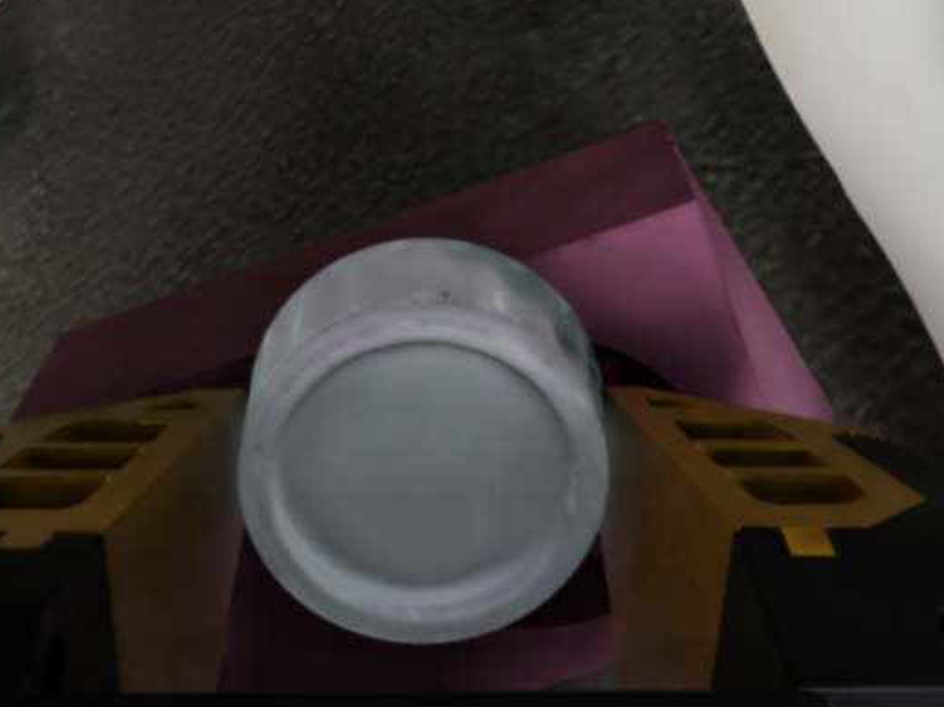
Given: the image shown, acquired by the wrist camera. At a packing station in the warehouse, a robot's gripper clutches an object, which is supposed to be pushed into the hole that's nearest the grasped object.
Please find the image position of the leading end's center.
[427, 403]

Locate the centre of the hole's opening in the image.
[536, 490]

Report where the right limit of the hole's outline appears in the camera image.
[711, 482]

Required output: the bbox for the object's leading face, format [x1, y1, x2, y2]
[251, 236, 601, 559]

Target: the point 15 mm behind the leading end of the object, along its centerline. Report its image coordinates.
[425, 454]

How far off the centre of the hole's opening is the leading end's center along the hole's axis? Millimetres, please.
6.8 mm

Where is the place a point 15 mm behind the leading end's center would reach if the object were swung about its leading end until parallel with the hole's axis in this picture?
[424, 470]

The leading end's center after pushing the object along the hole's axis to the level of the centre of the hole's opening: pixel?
[428, 376]

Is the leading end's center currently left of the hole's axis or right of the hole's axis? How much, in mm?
14.5 mm left

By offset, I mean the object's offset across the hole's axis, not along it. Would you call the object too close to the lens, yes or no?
Yes

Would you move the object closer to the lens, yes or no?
No

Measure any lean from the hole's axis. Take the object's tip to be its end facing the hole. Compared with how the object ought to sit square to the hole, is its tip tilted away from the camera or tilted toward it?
Away from the camera

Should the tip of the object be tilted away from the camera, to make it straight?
No

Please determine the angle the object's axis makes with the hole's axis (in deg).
8
